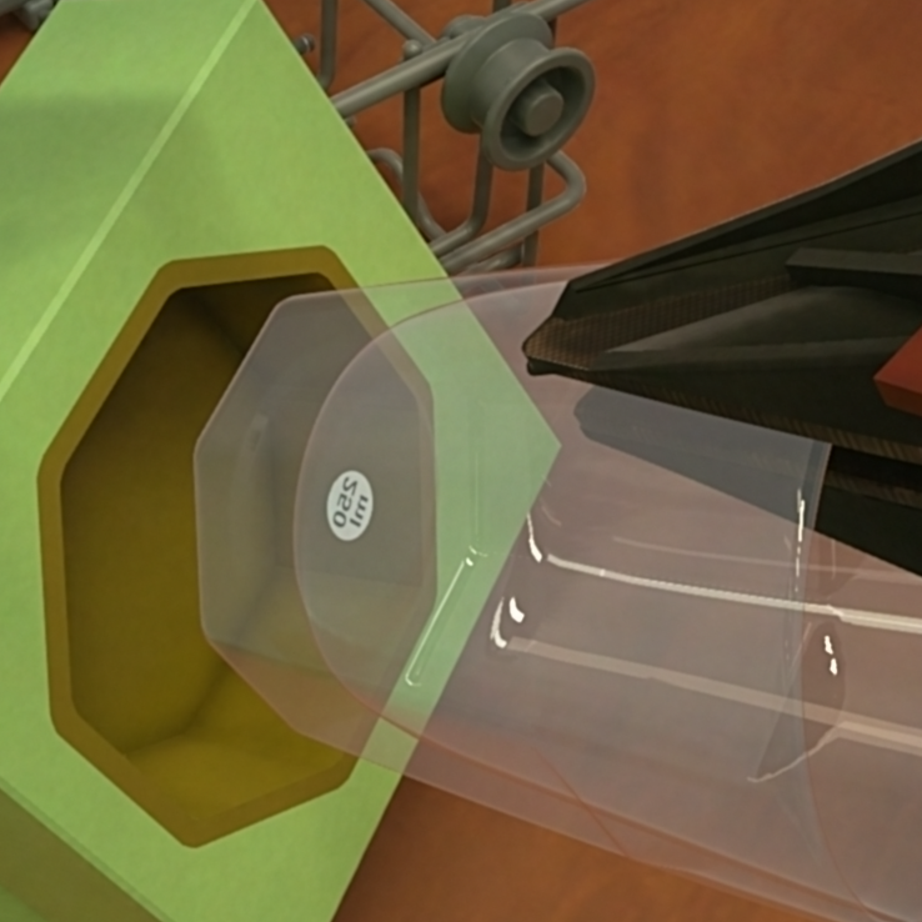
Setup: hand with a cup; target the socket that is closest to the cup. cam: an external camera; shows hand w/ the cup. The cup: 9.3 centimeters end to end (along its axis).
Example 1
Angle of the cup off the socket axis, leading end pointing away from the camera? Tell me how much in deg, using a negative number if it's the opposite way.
0
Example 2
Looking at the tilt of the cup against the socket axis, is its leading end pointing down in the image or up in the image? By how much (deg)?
0°
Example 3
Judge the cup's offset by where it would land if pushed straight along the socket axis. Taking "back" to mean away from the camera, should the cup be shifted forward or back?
forward
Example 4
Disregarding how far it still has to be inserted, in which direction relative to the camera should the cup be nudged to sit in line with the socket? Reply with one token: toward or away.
toward
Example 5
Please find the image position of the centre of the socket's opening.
[260, 541]
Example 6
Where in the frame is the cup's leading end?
[339, 504]
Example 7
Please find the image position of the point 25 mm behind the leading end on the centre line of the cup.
[484, 522]
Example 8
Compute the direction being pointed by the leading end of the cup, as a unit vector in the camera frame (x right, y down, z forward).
[-0.81, -0.09, 0.58]
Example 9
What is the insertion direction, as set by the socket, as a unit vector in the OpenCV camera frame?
[-0.81, -0.09, 0.57]
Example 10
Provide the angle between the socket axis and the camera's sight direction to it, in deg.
49
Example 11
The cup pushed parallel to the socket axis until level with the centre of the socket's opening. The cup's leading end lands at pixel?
[312, 501]
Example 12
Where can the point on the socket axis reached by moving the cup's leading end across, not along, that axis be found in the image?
[288, 545]
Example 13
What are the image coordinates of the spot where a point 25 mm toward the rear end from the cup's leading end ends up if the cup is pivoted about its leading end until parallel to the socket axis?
[484, 523]
